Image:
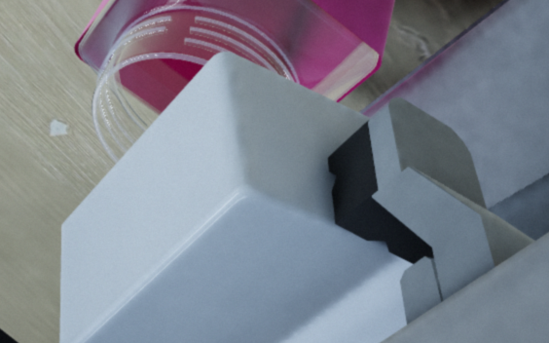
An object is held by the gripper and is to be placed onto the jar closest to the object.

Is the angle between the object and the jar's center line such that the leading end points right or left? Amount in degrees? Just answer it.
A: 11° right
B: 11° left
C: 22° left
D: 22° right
C
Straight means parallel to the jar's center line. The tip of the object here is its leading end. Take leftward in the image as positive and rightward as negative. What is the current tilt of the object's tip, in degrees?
22°
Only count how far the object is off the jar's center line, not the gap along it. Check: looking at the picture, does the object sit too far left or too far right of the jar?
Too far right
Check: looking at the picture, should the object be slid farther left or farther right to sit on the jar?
Farther left
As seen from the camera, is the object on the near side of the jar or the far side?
near
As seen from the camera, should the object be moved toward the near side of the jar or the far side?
far
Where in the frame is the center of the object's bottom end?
[251, 191]
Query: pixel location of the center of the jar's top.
[185, 136]
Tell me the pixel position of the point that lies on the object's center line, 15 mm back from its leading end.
[262, 255]
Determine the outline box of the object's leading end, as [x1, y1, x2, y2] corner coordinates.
[56, 45, 450, 294]
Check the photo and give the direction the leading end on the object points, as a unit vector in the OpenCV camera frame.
[-0.11, -0.76, 0.64]
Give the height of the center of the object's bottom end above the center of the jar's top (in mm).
15.4
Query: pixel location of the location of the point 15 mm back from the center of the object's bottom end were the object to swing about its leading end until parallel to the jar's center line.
[232, 248]
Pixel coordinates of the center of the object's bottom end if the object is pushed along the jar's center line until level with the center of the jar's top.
[268, 140]
